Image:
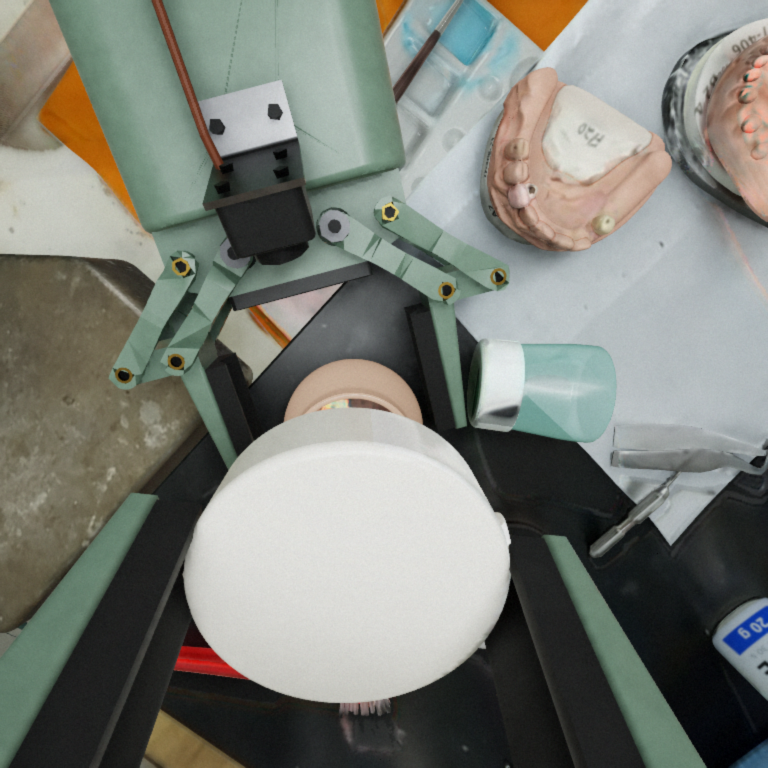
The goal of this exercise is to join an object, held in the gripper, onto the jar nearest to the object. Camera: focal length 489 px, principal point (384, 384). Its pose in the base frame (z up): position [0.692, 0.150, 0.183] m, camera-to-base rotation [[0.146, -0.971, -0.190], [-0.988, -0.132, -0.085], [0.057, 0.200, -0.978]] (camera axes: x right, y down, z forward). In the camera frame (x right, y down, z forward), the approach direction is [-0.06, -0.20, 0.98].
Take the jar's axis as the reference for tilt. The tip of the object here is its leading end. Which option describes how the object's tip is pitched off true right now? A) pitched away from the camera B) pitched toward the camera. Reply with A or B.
B
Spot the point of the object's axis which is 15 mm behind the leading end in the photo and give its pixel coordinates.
(350, 581)
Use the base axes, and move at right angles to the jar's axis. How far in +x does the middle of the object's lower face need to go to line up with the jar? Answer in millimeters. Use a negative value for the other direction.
-13.8
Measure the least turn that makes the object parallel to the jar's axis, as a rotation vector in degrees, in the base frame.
[-1, 9, 0]
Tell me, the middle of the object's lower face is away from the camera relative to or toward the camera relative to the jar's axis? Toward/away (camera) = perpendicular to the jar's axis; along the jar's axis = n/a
Toward
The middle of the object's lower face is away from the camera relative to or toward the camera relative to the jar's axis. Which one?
Toward
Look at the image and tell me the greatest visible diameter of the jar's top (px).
130 px
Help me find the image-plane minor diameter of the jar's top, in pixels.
121 px
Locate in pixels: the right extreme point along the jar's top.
(418, 456)
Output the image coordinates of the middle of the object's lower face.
(351, 528)
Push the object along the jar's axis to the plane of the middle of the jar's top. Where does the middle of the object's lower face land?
(353, 420)
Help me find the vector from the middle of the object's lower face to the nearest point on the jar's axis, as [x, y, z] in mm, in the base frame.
[-13.8, -2.0, 0.0]
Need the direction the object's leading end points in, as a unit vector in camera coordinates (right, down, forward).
[-0.05, -0.36, 0.93]
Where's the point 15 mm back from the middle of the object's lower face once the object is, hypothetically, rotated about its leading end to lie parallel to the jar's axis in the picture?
(350, 569)
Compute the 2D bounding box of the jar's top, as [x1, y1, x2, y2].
[289, 393, 417, 515]
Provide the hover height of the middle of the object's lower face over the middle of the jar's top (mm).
83.2 mm
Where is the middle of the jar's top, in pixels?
(353, 455)
